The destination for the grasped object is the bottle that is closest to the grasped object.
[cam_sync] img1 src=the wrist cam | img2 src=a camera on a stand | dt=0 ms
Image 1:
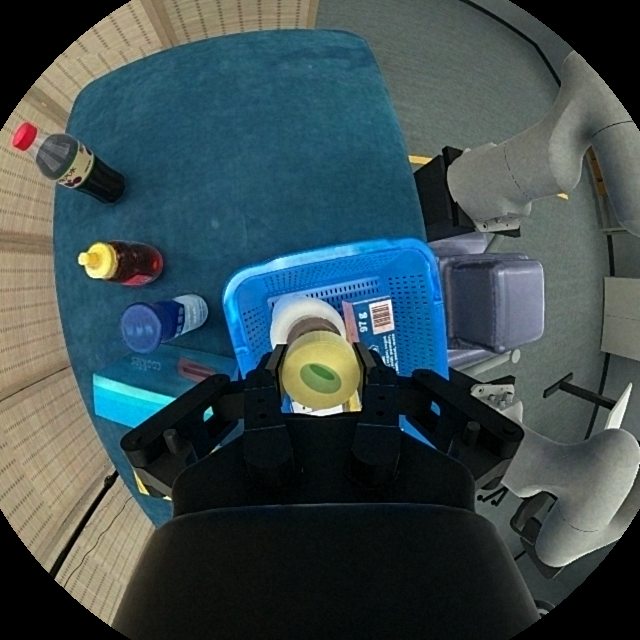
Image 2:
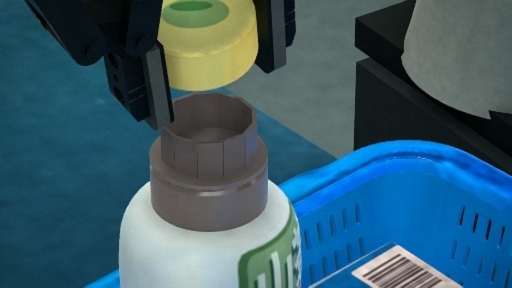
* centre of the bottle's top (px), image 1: (318, 350)
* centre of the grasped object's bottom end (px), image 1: (320, 363)
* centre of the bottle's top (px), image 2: (208, 117)
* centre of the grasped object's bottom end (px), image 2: (199, 52)
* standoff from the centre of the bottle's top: 27.3 mm
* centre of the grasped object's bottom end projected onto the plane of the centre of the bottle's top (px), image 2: (200, 120)
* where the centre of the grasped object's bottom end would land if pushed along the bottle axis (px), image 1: (313, 351)
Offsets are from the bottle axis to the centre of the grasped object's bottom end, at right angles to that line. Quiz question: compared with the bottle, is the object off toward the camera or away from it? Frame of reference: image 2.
Toward it
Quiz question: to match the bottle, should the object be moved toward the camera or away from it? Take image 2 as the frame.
Away from it
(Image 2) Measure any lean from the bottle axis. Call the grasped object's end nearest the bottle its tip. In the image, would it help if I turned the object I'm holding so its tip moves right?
No
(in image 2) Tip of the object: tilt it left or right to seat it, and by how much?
Left by 4°
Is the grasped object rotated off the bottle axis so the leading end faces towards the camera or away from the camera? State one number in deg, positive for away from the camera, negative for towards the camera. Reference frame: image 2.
12
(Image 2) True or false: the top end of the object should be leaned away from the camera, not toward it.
True
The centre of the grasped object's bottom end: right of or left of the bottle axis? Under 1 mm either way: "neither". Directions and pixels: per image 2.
left
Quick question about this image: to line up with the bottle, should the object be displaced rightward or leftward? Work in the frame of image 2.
It should be displaced rightward.
